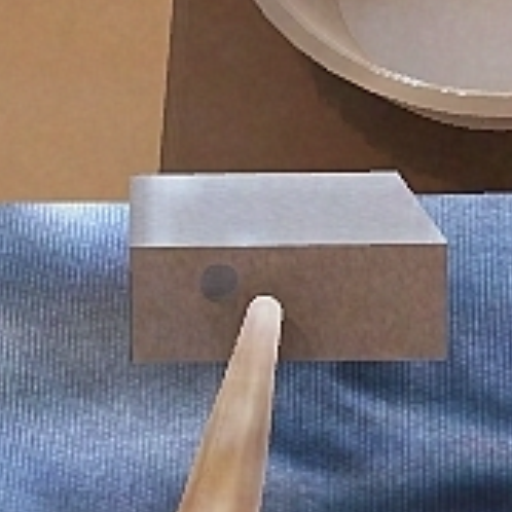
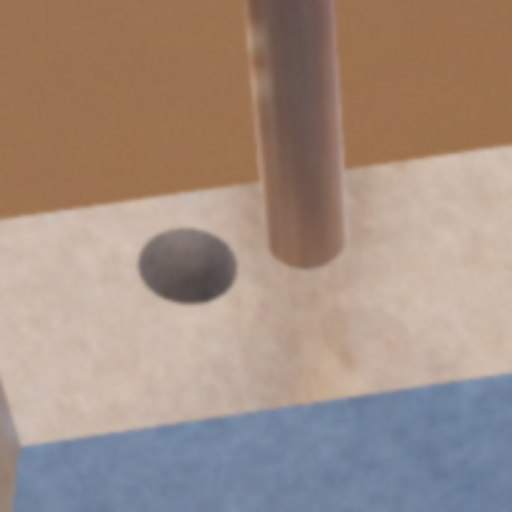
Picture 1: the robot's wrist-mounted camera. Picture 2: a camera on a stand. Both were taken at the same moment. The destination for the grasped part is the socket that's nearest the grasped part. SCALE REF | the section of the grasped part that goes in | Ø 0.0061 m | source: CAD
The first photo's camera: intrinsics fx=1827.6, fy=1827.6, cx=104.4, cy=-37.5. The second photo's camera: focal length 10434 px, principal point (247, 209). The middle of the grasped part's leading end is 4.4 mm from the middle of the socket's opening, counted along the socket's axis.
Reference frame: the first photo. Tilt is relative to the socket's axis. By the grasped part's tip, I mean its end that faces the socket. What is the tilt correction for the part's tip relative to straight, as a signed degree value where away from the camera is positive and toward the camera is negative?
-7.8°

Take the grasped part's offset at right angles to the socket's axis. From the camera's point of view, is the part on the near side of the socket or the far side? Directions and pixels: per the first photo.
The far side.

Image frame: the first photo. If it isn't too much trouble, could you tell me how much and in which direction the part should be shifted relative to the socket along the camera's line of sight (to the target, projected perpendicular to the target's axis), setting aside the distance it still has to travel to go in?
5 mm toward the camera

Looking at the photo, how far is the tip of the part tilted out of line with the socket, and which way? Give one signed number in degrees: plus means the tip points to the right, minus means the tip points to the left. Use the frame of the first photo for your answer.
4.5°

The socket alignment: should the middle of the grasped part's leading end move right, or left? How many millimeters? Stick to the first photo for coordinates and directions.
6 mm left

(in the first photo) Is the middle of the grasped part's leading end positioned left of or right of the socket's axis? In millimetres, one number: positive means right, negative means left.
6
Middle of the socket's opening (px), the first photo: (219, 283)
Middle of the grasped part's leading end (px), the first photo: (264, 312)
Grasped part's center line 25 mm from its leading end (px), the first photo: (259, 337)
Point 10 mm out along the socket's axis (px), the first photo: (222, 299)
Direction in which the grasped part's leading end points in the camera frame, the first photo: [0.12, 0.03, 0.99]
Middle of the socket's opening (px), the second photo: (187, 266)
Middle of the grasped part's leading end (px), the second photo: (307, 251)
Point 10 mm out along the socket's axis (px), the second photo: (197, 171)
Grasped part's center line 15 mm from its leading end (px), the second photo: (295, 92)
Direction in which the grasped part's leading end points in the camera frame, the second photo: [0.06, 0.72, 0.69]
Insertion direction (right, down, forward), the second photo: [-0.07, 0.65, 0.75]
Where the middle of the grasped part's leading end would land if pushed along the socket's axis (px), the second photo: (303, 292)
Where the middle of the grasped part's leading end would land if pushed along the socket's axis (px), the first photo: (263, 305)

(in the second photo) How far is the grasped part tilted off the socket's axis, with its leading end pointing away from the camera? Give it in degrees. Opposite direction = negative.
-4.5

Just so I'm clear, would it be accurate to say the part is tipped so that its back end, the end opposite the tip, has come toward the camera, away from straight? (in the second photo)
No

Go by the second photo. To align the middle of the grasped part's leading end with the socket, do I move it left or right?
Left

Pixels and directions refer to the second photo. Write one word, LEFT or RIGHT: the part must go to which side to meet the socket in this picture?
LEFT
